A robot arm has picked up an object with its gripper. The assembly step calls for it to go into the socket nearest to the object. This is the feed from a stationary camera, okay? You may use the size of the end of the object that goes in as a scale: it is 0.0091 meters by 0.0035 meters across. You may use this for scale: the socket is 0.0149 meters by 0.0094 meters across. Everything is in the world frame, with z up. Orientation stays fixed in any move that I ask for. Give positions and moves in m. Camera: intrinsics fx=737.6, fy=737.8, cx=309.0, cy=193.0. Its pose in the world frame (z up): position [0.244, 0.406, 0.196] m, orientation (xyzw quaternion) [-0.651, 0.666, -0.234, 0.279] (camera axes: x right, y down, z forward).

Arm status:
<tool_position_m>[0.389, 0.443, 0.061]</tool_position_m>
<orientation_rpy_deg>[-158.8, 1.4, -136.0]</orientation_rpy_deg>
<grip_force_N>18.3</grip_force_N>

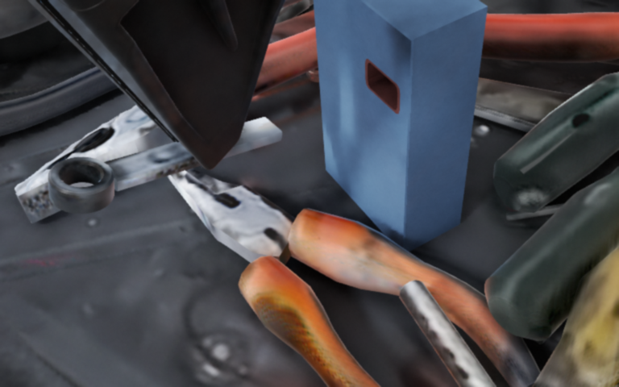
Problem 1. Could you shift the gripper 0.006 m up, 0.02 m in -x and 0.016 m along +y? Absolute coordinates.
[0.369, 0.459, 0.067]

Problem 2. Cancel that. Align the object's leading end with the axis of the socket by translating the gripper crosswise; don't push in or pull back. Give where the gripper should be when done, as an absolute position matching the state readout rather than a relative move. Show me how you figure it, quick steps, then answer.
Now at [0.389, 0.443, 0.061]
Move by [-0.006, -0.004, 0.004]
x: 0.389 - 0.006 = 0.383
y: 0.443 - 0.004 = 0.439
z: 0.061 + 0.004 = 0.065
Final answer: [0.383, 0.439, 0.065]
